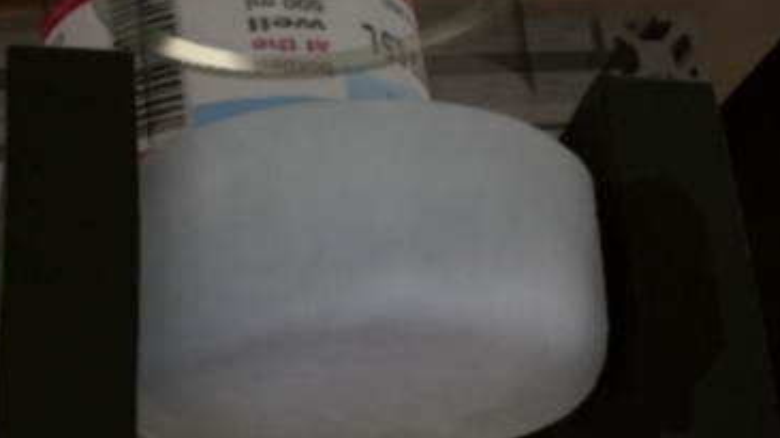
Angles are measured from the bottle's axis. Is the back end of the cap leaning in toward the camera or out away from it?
toward
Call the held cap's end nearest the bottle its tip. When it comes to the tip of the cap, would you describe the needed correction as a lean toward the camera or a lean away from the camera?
Toward
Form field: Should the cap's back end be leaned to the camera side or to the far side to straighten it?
The back end should be leaned 4° to the far side.
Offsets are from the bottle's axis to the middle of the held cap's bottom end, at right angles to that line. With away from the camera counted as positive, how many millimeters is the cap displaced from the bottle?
2 mm
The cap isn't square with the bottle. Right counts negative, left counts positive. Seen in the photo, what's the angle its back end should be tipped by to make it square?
-3°
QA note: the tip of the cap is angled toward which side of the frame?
Right
